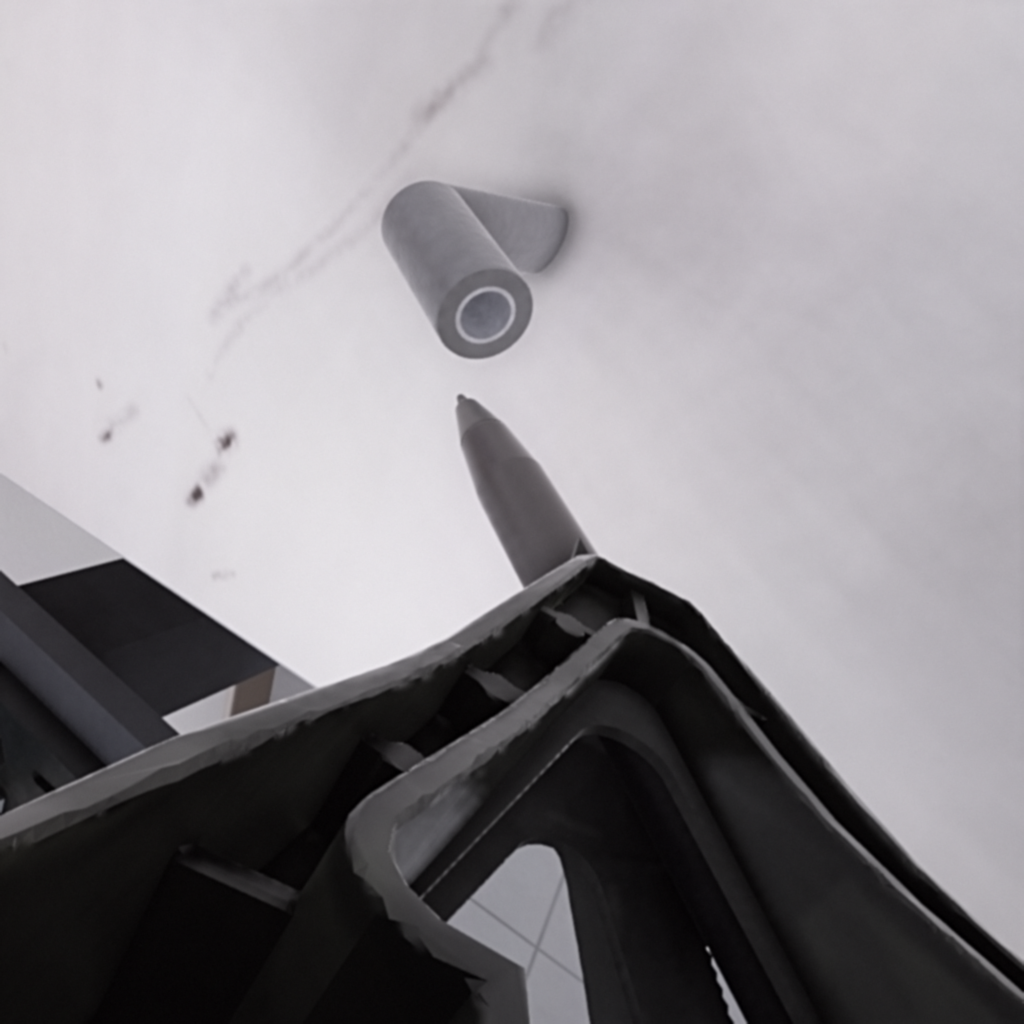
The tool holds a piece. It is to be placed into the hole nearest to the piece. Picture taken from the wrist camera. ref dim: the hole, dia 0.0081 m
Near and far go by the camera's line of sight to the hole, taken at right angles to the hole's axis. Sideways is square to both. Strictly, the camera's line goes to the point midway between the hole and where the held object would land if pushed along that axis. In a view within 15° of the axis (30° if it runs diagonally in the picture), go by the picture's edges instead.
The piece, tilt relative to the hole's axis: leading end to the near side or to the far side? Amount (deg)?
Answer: 3.5° to the far side

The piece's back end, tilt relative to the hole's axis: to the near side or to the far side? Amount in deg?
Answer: 3.5° to the near side

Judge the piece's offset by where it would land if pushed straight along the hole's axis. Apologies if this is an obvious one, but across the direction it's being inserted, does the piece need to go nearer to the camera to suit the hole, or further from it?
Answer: nearer

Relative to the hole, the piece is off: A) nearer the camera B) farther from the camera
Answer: B
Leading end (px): (459, 395)
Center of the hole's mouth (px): (485, 315)
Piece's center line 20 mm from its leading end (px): (506, 477)
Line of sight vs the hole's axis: 36.5°
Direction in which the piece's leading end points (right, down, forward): [-0.34, -0.61, 0.71]
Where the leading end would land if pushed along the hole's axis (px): (436, 354)
